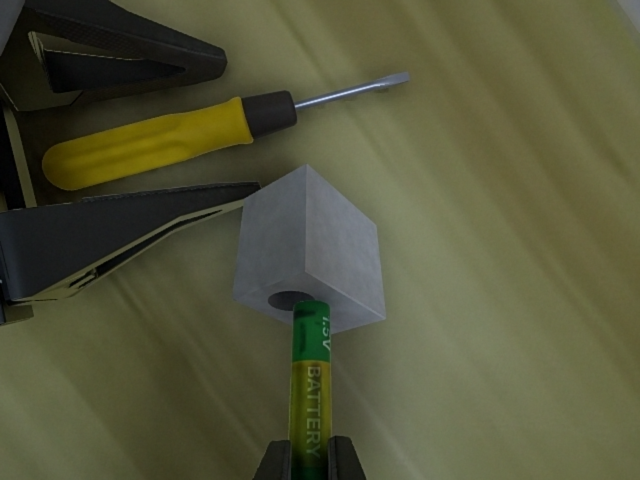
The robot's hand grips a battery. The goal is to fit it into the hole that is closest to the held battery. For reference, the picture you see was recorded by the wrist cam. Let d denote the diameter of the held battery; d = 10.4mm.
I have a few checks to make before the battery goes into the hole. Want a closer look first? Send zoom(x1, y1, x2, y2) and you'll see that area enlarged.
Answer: zoom(230, 250, 440, 460)
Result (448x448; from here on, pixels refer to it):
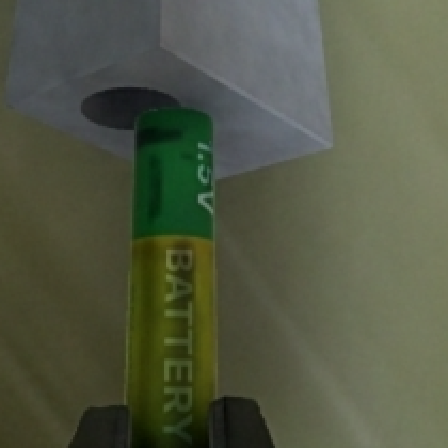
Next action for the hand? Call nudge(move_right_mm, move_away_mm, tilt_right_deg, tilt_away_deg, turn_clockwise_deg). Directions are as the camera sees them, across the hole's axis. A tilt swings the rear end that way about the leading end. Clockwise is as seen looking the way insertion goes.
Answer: nudge(-5.6, -1.5, 0, -4, 0)
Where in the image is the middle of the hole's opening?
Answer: [131, 109]
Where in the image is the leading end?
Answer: [174, 119]
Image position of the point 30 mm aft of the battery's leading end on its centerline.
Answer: [171, 370]
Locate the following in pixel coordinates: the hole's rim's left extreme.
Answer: [80, 109]
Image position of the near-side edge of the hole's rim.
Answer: [130, 86]
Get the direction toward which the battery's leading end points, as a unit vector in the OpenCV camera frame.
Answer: [0.00, -0.87, 0.49]
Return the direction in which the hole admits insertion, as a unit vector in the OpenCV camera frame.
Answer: [-0.01, -0.83, 0.55]
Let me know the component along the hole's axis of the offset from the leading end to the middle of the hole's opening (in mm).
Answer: 0.6 mm
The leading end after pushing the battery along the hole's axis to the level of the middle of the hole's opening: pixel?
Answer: [174, 115]
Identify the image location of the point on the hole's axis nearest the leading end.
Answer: [131, 113]
